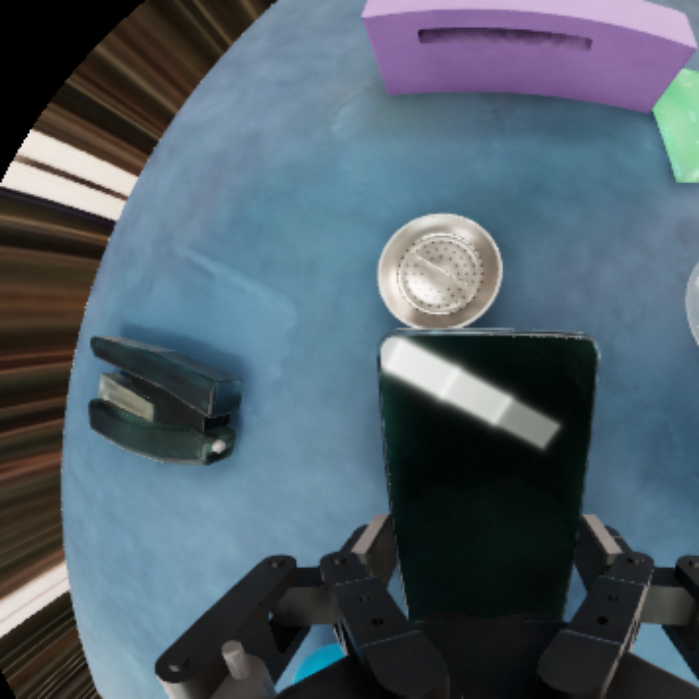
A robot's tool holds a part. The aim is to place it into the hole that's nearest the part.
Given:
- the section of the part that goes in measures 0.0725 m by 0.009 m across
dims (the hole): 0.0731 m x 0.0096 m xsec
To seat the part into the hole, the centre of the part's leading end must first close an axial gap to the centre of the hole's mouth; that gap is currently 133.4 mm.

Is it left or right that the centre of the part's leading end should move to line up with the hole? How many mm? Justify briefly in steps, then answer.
Leading end at (488, 328), hole at (505, 35)
Gap along the axis ≈ 133.4 mm
Pushed straight in, it lands at (496, 35)
Its miss has a component of 9.2 px left
Scale that way ≈ 2.4 px/mm
Offset = 9.2 / 2.4 = 3.8 mm
Answer: Right, 3.8 mm
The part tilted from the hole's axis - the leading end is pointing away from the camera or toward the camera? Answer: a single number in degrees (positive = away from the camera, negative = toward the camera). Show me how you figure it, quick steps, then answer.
If it were straight, the part would be seen about 84° from end-on
It's seen about 94° from end-on
Its back end leans 94 - 84 = 10° away from the camera, so its leading end points toward the camera
Answer: -10
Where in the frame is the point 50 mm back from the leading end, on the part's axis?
(486, 471)
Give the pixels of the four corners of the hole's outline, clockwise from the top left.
(417, 29), (593, 38), (588, 52), (419, 43)
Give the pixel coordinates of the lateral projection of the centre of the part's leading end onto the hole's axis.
(500, 328)
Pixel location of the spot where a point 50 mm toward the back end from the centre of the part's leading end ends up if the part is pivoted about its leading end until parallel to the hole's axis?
(485, 480)
